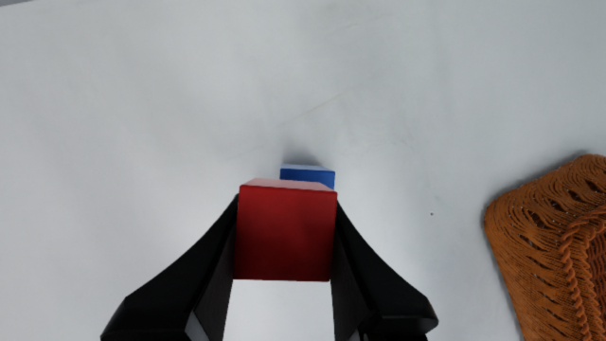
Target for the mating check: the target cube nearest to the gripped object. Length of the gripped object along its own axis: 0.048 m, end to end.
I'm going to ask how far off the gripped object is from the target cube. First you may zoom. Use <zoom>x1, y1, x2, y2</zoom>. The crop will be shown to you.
<zoom>180, 90, 340, 250</zoom>
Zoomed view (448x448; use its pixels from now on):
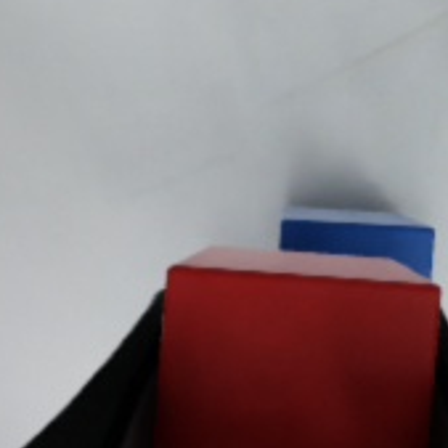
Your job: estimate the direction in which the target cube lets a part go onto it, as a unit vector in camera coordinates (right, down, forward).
[-0.11, -0.11, 0.99]
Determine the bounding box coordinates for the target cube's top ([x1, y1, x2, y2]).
[272, 218, 436, 376]
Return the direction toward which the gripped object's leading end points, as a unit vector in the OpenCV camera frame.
[-0.09, -0.04, 0.99]
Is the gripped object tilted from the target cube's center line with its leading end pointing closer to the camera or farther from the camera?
farther
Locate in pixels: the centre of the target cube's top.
(354, 300)
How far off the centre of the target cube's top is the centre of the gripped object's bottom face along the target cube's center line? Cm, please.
Can't tell exactly from this far: roughly 2.4 to 4.3 cm. A closer look would settle it.
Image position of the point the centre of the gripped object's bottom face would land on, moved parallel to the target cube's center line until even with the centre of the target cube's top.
(293, 310)
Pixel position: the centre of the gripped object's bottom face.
(295, 339)
